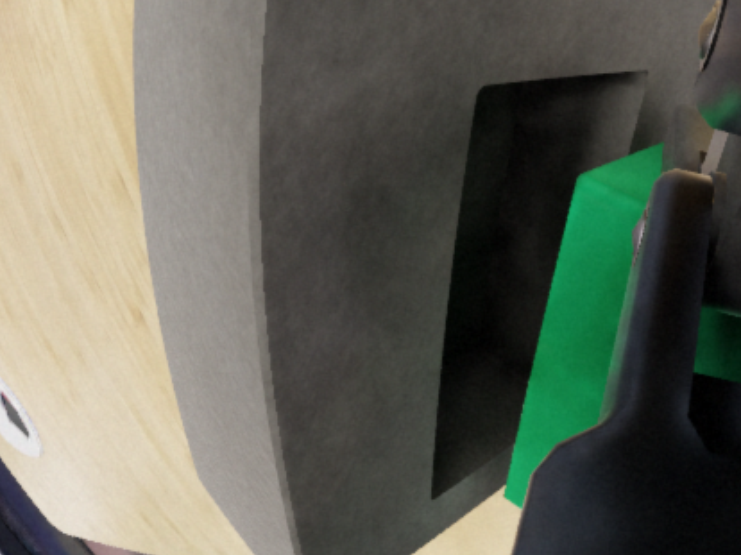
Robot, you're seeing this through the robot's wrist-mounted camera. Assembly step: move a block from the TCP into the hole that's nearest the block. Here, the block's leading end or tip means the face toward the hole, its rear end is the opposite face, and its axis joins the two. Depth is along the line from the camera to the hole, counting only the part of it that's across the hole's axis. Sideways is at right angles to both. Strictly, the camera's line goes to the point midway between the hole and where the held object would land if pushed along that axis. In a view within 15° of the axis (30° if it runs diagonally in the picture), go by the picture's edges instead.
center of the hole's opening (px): [532, 297]
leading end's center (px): [585, 327]
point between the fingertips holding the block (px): [674, 317]
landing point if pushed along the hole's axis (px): [566, 316]

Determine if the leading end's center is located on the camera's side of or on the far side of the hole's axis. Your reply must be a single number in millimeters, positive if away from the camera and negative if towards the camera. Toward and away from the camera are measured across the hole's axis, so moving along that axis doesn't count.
14

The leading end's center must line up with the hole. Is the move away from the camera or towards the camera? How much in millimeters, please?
14 mm towards

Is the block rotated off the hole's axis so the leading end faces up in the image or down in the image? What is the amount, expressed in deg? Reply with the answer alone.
2° down

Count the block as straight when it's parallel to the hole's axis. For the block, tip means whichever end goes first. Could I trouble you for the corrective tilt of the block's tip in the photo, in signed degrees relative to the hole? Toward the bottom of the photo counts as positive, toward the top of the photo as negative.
-2°

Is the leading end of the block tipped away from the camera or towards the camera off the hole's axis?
towards

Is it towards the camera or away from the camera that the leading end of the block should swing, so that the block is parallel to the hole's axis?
away
